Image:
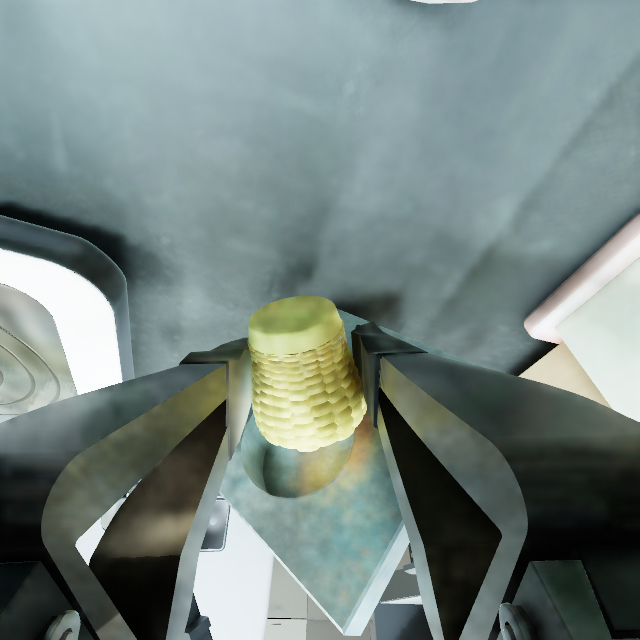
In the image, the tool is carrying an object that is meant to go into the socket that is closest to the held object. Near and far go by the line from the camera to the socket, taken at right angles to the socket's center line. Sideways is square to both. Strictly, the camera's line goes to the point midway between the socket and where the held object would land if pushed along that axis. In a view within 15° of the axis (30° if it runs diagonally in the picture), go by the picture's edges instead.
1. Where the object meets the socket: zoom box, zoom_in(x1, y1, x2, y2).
zoom_in(170, 280, 440, 550)
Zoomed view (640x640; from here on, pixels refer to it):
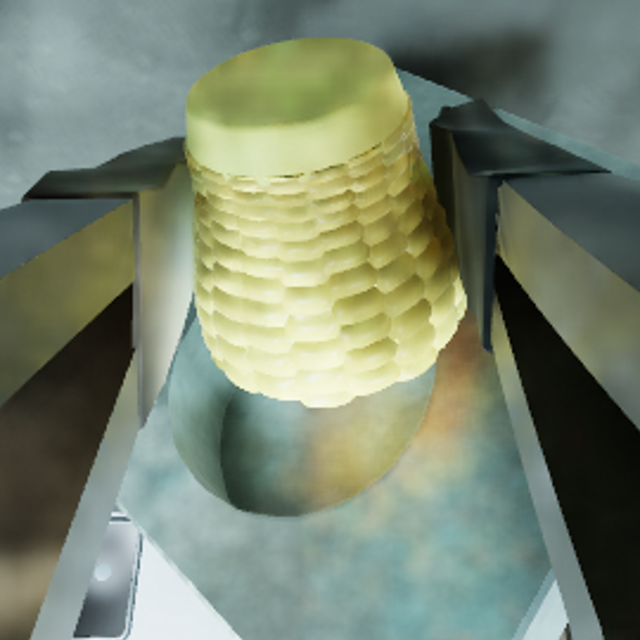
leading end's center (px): [336, 305]
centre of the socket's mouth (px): [298, 365]
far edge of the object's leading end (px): [289, 239]
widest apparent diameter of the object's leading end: 262 px
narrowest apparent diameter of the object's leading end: 179 px
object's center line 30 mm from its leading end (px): [299, 127]
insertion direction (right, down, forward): [0.22, 0.69, 0.69]
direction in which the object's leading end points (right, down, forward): [0.15, 0.89, 0.44]
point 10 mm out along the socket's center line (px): [279, 333]
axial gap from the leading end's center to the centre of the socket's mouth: 6.1 mm
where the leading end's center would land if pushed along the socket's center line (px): [345, 324]
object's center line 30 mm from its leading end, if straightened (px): [276, 179]
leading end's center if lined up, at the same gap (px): [287, 346]
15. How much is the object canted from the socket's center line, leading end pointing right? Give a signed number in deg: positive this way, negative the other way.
-12
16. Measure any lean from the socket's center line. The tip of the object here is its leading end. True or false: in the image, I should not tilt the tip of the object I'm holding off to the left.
True
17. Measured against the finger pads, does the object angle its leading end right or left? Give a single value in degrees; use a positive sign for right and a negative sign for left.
7
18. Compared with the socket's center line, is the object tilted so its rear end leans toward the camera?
no
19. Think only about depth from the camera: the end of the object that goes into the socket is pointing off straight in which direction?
Toward the camera
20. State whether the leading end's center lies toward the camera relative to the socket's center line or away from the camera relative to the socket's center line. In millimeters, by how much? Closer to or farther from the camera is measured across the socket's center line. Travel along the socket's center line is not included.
away, 1.8 mm
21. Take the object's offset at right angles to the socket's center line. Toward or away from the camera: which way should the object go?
Toward the camera
